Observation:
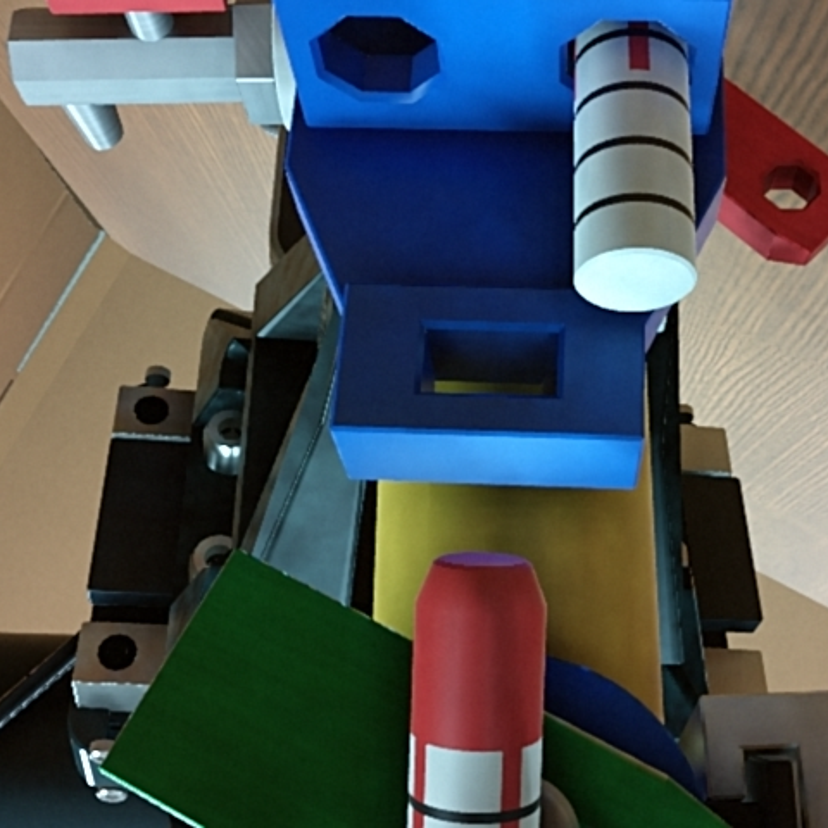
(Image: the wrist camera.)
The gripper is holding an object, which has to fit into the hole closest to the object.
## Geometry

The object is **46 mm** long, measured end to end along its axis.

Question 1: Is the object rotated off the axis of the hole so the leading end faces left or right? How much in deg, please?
left, 2 deg

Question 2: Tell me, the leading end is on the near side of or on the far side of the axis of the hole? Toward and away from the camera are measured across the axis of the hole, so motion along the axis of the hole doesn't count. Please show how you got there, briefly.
Leading end at [482, 559], hole at [379, 60]
Gap along the axis ≈ 41.8 mm
Pushed straight in, it lands at [502, 63]
Its miss has a component of 6.5 px to the near side
Scale that way ≈ 7.91 px/mm
Offset = 6.5 / 7.91 = 0.8 mm
Answer: near side

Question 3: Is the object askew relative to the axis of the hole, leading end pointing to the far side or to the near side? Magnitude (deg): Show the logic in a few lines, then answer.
If it were straight, the object would be seen about 73° from end-on
It's seen about 99° from end-on
Its back end leans 99 - 73 = 26° to the far side, so its leading end points to the near side
Answer: near side, 26 deg

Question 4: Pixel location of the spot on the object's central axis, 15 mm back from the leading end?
[475, 775]

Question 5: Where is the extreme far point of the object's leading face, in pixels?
[478, 550]

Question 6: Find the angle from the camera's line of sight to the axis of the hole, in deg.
52 deg

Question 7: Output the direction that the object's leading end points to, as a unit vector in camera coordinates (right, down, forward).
[0.03, -1.00, -0.04]
